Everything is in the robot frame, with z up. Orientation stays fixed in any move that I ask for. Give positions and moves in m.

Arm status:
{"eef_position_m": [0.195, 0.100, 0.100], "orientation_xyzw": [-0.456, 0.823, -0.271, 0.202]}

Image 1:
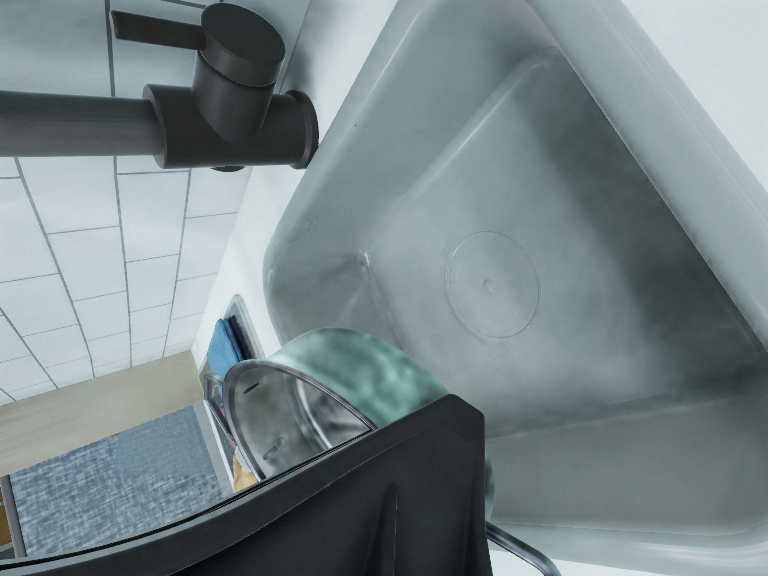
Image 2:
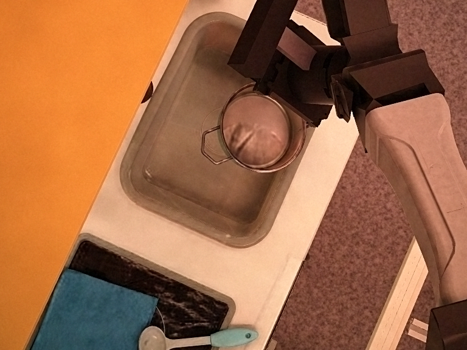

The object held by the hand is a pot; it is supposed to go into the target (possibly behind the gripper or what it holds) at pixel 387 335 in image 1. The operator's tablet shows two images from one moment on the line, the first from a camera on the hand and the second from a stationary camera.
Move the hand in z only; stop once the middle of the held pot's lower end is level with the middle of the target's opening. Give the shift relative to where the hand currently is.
[0.000, 0.000, -0.023]

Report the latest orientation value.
[-0.456, 0.823, -0.271, 0.202]

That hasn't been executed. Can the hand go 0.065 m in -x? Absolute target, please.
[0.130, 0.100, 0.100]
